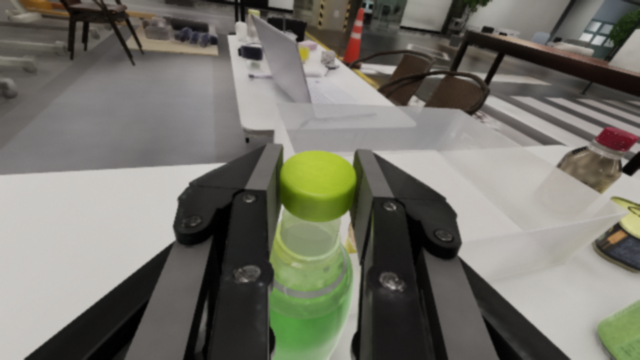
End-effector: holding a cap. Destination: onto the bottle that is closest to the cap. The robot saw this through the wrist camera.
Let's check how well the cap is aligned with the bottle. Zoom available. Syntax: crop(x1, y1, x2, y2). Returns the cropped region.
crop(250, 140, 370, 260)
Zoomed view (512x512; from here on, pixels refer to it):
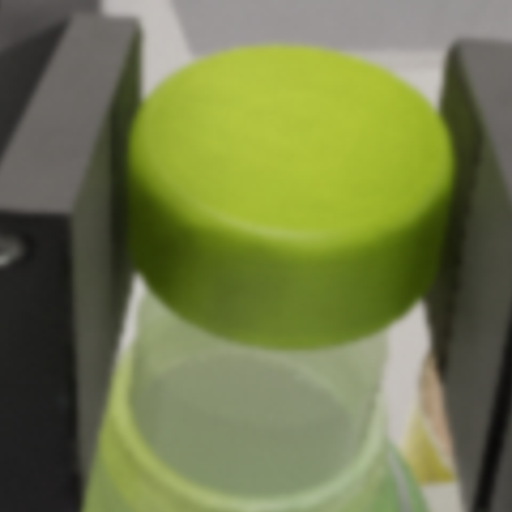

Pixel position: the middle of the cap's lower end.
(285, 230)

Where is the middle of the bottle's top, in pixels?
(264, 325)

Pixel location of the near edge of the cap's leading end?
(264, 348)

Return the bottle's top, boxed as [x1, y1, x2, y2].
[136, 241, 389, 427]

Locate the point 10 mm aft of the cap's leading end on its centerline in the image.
(292, 149)

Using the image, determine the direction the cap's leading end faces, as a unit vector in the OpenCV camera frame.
[-0.07, 0.76, 0.64]

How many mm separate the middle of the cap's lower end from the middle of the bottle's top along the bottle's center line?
11.2 mm

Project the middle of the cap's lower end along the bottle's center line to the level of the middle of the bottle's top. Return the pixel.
(269, 313)

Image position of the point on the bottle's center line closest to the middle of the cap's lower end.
(279, 242)

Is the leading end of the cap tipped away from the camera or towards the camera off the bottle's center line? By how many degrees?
away, 3°

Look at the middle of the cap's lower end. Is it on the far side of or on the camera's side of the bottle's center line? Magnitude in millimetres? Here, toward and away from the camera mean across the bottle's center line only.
far side, 1.9 mm
